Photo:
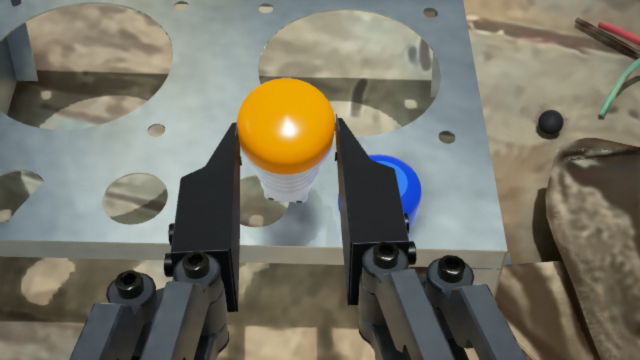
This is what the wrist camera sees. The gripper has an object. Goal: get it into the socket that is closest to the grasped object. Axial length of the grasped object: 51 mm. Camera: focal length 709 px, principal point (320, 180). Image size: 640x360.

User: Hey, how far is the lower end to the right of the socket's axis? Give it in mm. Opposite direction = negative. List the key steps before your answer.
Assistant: Lower end at (287, 187), socket at (256, 200)
Gap along the axis ≈ 3.1 mm
Pushed straight in, it lands at (287, 193)
Its miss has a component of 30.6 px to the right
Scale that way ≈ 2.97 px/mm
Offset = 30.6 / 2.97 = 10.3 mm
=> 10.3
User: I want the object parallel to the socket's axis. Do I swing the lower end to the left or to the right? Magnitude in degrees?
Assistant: 0°
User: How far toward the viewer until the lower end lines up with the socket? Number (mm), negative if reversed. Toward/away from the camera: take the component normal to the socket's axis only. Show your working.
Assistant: Lower end at (287, 187), socket at (256, 200)
Gap along the axis ≈ 3.1 mm
Pushed straight in, it lands at (287, 193)
Its miss has a component of 6.0 px away from the viewer
Scale that way ≈ 2.39 px/mm
Offset = 6.0 / 2.39 = 2.5 mm
=> 2.5
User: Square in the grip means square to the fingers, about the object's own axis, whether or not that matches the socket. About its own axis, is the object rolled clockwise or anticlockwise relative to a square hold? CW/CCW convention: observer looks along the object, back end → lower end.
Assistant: Clockwise
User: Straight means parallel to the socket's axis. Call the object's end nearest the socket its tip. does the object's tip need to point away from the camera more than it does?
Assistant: no
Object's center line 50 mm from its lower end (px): (286, 114)
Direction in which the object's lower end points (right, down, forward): [-0.04, 0.40, 0.91]
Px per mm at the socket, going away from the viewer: 2.4
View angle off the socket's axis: 36°
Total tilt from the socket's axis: 14°
